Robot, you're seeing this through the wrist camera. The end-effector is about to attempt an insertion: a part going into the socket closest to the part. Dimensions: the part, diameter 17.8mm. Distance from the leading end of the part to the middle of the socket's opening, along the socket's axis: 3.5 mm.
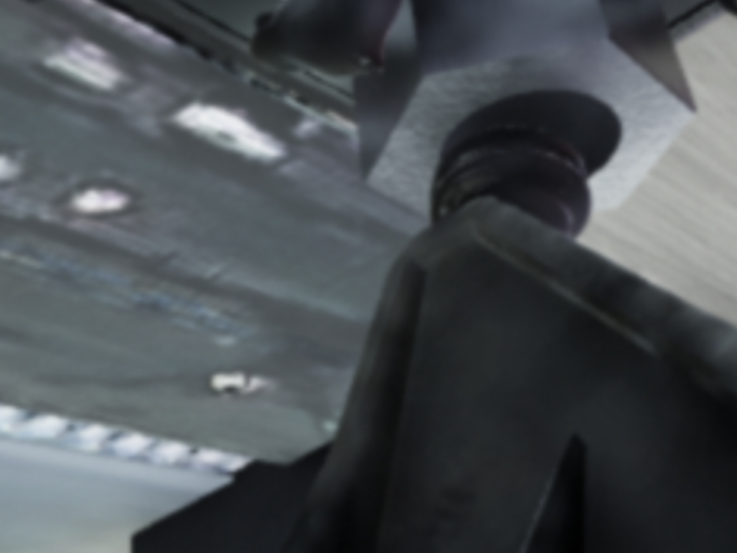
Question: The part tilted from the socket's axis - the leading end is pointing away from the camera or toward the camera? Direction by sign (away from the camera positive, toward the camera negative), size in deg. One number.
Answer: 10
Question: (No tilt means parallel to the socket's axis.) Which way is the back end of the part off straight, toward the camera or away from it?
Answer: Toward the camera, by 10°.
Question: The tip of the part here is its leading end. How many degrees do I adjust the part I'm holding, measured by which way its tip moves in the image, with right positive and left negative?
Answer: -4°
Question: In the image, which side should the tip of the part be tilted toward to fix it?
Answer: Left
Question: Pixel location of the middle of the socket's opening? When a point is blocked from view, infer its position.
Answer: (532, 148)
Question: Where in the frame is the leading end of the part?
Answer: (508, 179)
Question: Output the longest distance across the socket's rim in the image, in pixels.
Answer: 185 px
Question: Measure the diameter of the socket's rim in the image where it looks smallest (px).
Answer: 105 px
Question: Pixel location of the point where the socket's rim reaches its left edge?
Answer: (441, 168)
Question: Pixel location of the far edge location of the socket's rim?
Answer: (541, 197)
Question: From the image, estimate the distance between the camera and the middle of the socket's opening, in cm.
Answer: 12.7 cm
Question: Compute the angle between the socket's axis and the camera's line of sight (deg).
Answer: 55°
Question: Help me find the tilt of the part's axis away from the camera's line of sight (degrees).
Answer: 47°
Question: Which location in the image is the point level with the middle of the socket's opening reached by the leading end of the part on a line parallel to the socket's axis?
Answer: (503, 153)
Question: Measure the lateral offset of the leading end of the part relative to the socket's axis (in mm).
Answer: 3.4 mm
